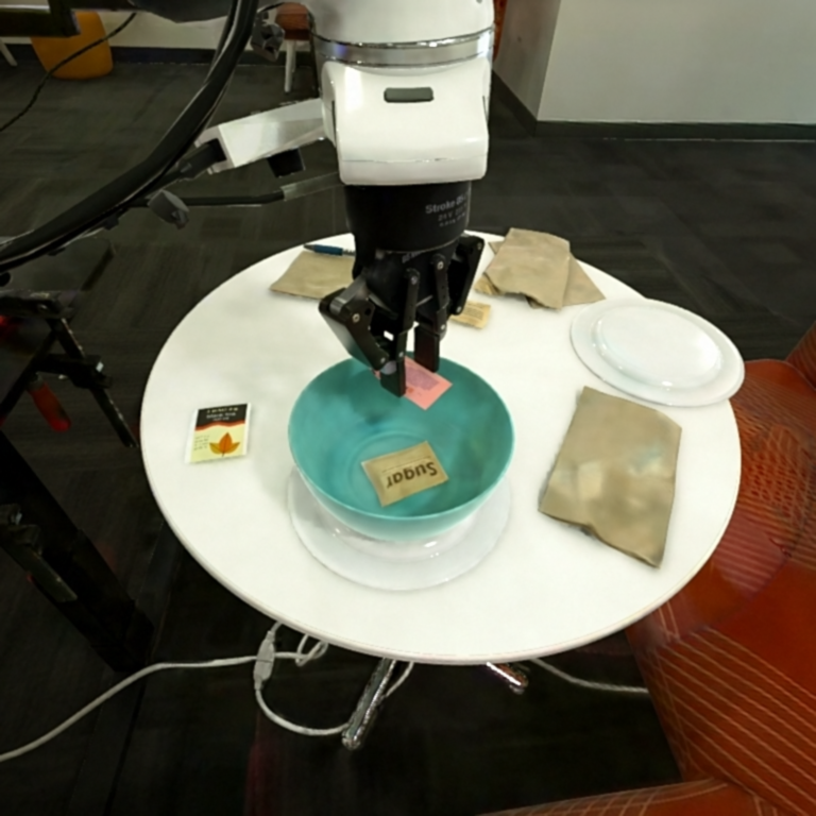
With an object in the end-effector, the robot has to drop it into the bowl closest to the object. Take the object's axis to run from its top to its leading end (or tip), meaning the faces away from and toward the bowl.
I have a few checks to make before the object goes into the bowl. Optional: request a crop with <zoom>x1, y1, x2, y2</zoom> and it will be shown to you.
<zoom>190, 210, 630, 650</zoom>
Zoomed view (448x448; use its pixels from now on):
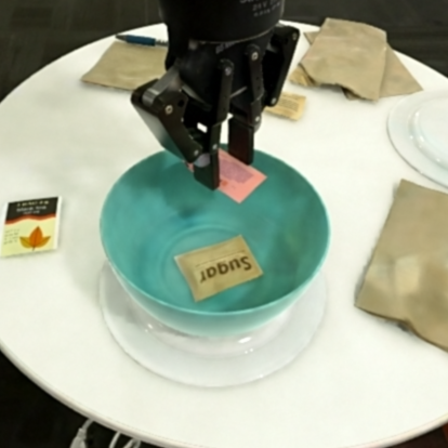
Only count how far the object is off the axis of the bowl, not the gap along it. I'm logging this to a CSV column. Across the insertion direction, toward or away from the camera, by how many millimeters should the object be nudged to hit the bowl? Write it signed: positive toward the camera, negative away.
33.4
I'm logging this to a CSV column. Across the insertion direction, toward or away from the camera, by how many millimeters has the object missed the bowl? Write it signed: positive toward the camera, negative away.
-33.4
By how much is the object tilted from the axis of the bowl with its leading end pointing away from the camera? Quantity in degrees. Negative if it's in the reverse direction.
0
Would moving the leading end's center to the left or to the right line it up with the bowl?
left
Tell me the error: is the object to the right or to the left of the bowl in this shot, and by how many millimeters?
To the right, 5.2 millimeters
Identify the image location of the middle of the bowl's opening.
(215, 215)
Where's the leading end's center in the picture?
(224, 175)
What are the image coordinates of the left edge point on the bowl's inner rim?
(103, 210)
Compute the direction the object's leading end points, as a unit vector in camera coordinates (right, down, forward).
[-0.03, 0.69, 0.72]
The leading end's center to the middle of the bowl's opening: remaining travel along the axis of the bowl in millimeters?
9.9 mm
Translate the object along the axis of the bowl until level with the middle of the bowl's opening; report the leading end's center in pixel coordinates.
(224, 184)
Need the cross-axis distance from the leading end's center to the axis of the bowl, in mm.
33.8 mm
